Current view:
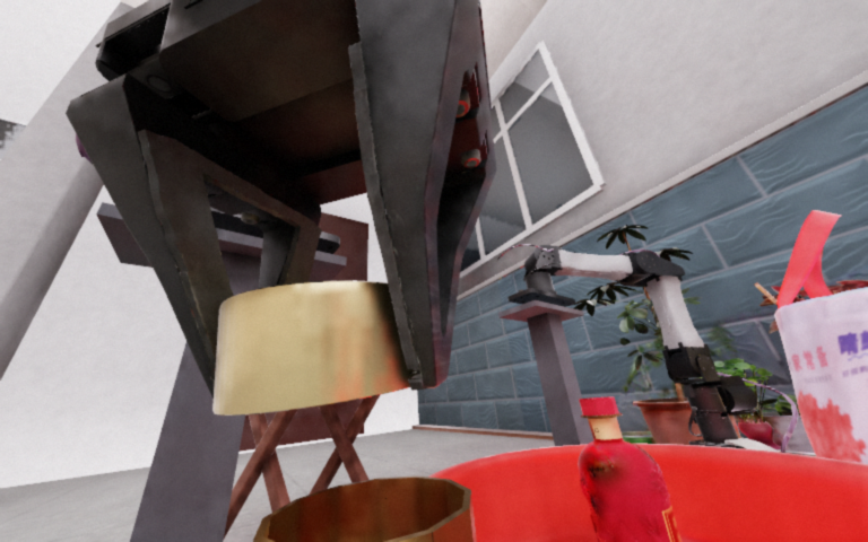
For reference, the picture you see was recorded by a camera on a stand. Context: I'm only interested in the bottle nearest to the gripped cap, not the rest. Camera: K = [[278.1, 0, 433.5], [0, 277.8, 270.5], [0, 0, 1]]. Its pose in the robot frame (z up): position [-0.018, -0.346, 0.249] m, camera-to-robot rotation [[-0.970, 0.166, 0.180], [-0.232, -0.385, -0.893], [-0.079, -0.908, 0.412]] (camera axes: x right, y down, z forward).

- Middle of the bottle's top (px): (371,502)
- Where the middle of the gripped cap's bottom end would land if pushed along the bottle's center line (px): (327,502)
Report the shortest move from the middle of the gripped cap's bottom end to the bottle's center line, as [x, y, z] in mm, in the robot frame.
[-10.6, 0.4, 0.0]
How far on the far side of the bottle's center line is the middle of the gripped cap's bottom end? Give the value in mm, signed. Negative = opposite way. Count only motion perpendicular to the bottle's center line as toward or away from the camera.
5.3
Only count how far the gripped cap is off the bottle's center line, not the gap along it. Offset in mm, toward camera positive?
-5.3 mm
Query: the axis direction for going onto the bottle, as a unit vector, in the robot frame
[0.00, 0.00, -1.00]
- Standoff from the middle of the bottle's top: 22.0 mm
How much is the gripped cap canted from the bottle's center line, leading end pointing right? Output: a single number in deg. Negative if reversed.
4
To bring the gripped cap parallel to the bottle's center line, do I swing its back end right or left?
Right
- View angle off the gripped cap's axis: 85°
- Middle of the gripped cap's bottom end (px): (334,392)
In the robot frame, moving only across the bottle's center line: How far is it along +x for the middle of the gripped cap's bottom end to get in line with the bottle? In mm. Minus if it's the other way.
-10.6
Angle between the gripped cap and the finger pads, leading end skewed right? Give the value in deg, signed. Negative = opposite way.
1
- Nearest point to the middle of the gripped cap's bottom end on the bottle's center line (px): (373,388)
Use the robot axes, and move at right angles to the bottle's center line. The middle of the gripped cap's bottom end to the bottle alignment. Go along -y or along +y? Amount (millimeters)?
+y, 0.4 mm
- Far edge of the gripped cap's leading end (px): (338,384)
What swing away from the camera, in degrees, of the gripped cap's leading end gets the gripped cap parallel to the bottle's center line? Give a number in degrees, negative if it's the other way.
-7
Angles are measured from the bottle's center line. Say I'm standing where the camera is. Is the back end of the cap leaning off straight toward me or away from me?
Toward
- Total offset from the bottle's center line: 10.6 mm
